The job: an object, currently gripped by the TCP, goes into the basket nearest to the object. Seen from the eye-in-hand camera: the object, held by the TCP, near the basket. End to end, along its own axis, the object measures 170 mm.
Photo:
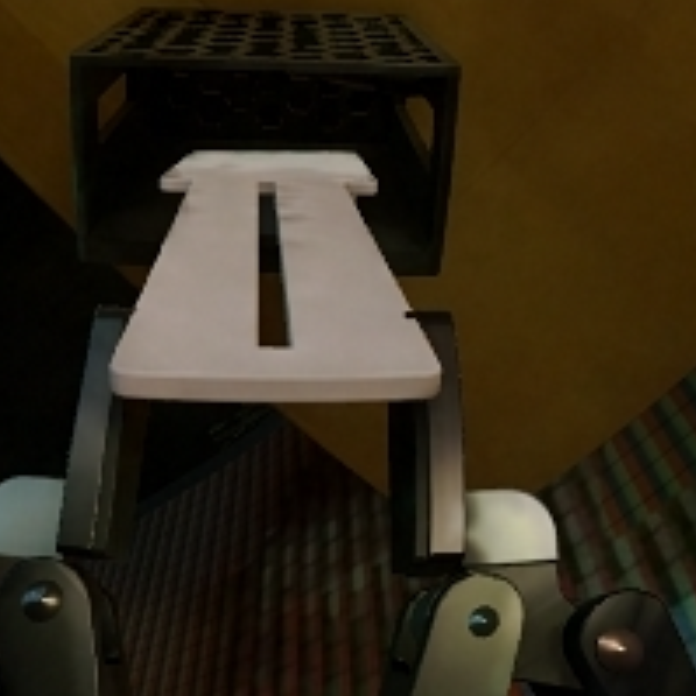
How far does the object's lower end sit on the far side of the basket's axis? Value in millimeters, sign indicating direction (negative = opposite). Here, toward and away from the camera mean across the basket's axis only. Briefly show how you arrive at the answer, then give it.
Leading end at [274, 192], basket at [260, 161]
Gap along the axis ≈ 4.4 mm
Pushed straight in, it lands at [275, 188]
Its miss has a component of 24.5 px away from the camera
Scale that way ≈ 2.75 px/mm
Offset = 24.5 / 2.75 = 8.9 mm
=> +8.9
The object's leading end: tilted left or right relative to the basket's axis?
left
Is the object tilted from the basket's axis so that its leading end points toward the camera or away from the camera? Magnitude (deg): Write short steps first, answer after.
If it were straight, the object would be seen about 21° from end-on
It's seen about 11° from end-on
Its tail end leans 21 - 11 = 10° toward the camera, so its leading end points away from the camera
=> away, 10°
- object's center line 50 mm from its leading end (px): [279, 227]
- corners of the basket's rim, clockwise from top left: [80, 64], [447, 75], [431, 251], [87, 237]
